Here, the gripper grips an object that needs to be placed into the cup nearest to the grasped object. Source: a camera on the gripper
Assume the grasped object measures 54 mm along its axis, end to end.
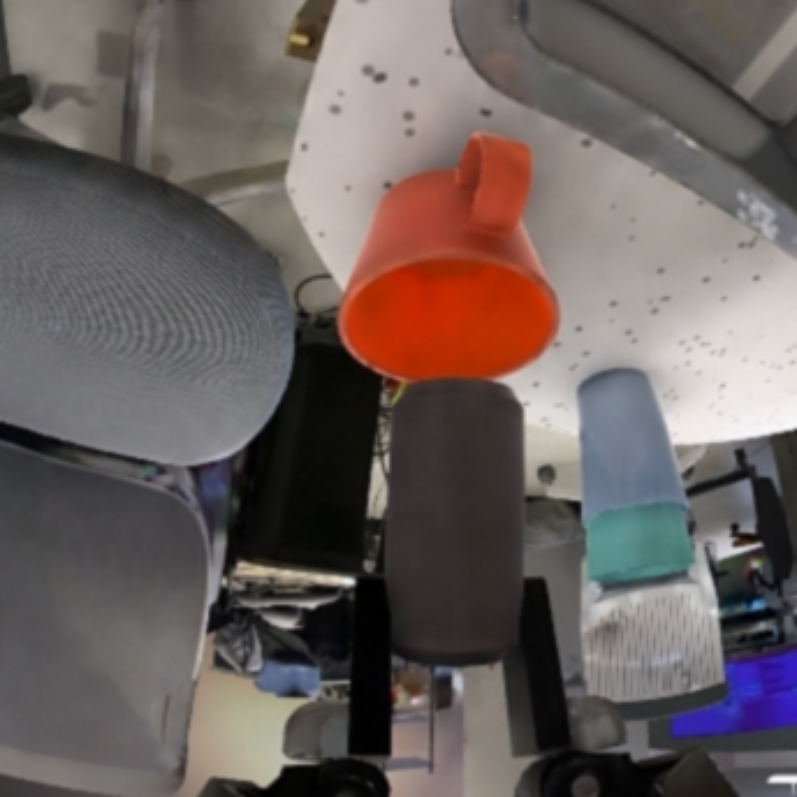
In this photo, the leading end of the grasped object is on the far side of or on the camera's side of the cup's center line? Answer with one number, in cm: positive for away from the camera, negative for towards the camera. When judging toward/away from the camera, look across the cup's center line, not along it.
-1.33

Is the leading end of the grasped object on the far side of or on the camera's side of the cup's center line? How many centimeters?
camera's side, 1.33 cm

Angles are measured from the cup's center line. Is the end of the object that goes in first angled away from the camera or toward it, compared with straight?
toward

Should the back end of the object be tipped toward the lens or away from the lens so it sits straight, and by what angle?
Toward the lens, 14°

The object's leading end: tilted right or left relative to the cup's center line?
right

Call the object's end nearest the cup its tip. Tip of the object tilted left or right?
Right

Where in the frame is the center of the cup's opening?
(449, 331)

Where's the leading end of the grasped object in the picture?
(457, 393)

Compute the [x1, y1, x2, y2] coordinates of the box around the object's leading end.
[398, 376, 516, 407]

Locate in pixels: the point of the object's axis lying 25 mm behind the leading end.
(455, 513)

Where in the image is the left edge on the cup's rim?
(347, 336)

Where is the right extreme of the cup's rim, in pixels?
(551, 328)

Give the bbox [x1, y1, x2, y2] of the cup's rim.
[345, 260, 551, 383]

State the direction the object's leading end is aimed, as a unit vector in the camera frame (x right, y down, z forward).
[0.03, -0.96, 0.27]

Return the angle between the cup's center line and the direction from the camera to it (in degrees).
54 degrees

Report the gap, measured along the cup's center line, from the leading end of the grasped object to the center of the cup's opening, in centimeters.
2.58 cm

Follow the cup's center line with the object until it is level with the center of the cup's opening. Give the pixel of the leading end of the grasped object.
(454, 298)
